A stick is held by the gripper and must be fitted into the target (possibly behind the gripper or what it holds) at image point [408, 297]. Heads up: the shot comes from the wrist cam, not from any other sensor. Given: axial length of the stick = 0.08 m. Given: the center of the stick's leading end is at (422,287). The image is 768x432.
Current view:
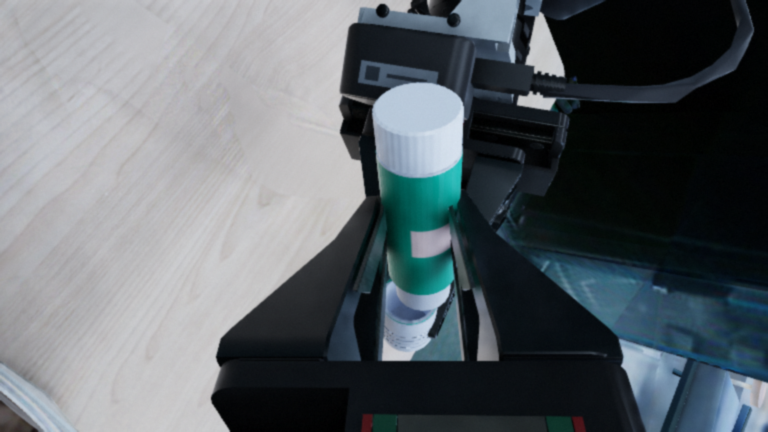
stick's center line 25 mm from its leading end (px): (421,244)
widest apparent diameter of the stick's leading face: 53 px
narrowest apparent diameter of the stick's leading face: 44 px
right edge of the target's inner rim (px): (434,300)
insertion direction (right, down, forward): [0.01, 0.61, 0.79]
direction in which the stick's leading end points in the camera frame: [0.07, 0.69, 0.72]
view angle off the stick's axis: 35 degrees
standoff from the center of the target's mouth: 26 mm
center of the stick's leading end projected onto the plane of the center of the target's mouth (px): (419,318)
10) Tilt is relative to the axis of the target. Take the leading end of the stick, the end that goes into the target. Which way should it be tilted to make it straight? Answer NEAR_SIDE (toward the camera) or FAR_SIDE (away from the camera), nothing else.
FAR_SIDE
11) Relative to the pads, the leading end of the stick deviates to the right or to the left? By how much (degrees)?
1 degree left
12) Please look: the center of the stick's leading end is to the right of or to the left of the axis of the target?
right
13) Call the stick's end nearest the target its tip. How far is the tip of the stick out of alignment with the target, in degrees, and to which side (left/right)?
4 degrees, right
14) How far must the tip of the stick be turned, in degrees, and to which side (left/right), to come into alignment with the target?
4 degrees, left
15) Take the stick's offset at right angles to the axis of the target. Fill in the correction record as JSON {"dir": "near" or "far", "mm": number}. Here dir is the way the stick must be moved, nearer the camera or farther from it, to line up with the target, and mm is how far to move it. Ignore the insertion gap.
{"dir": "far", "mm": 9}
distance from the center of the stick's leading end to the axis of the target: 11 mm
